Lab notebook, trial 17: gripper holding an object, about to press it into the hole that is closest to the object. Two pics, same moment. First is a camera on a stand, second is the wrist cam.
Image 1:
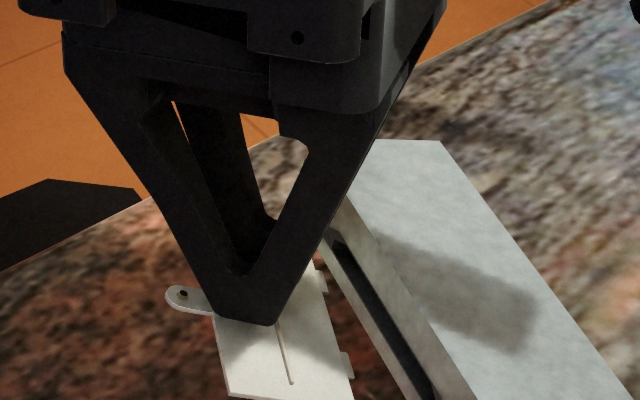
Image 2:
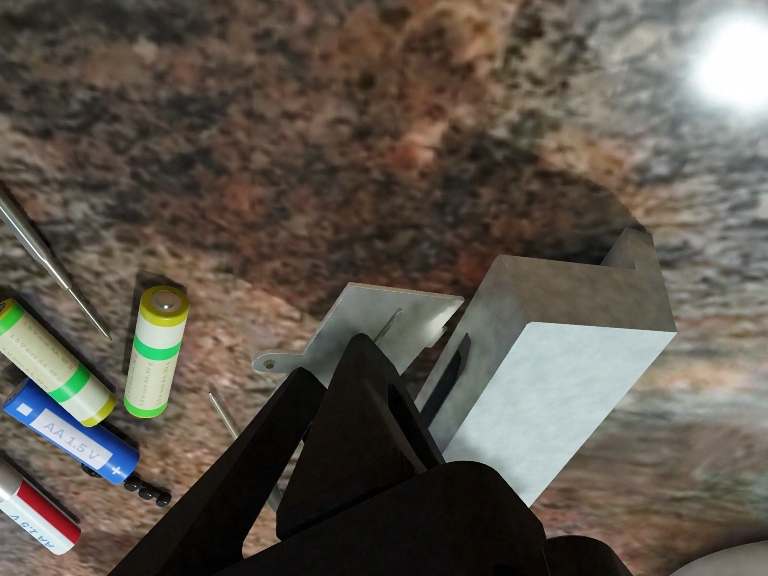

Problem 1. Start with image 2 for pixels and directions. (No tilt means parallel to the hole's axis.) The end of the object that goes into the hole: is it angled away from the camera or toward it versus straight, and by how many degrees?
Away from the camera, 10°
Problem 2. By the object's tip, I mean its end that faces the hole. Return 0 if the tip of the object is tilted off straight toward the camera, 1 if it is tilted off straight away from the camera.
1
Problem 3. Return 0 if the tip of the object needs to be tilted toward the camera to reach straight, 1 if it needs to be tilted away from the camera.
0
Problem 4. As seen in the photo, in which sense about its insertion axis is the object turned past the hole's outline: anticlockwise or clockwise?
clockwise
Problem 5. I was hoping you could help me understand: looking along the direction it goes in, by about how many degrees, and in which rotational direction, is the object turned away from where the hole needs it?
4° clockwise
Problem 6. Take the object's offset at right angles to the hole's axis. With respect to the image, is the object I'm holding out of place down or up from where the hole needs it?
up
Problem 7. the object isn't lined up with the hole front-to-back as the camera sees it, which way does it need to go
back, away from the camera
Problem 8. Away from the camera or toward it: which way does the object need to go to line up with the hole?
away
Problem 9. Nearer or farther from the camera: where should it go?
farther
